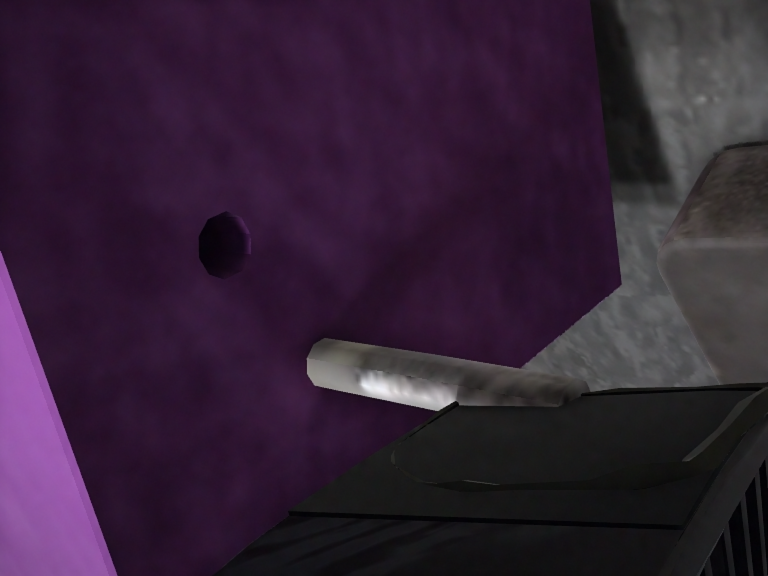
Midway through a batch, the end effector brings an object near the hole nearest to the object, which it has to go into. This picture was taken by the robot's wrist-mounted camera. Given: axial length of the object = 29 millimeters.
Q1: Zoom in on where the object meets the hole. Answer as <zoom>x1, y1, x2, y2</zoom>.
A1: <zoom>110, 106, 580, 576</zoom>
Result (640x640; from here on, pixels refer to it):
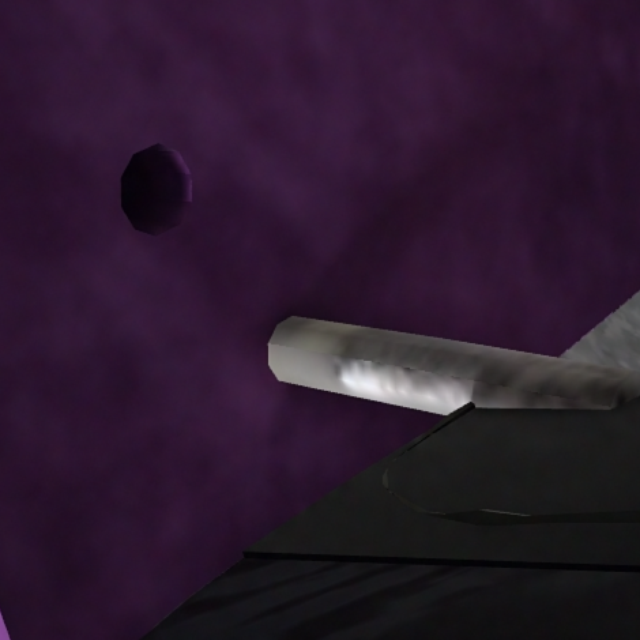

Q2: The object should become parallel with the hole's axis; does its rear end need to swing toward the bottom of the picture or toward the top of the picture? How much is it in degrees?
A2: down, 0.5°

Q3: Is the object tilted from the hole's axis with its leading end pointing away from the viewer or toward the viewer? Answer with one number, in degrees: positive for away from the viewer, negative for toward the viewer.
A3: 3.9

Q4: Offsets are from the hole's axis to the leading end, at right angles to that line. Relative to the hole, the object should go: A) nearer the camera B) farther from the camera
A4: A

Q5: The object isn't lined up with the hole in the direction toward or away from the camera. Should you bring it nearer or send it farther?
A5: Nearer

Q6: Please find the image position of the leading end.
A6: (292, 349)

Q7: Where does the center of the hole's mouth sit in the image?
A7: (157, 190)

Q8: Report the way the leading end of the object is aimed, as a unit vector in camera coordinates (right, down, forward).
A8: [-0.70, -0.07, 0.71]

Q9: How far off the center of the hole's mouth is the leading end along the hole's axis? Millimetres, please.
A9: 0.4 mm

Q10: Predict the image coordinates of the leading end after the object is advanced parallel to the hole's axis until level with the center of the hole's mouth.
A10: (288, 348)
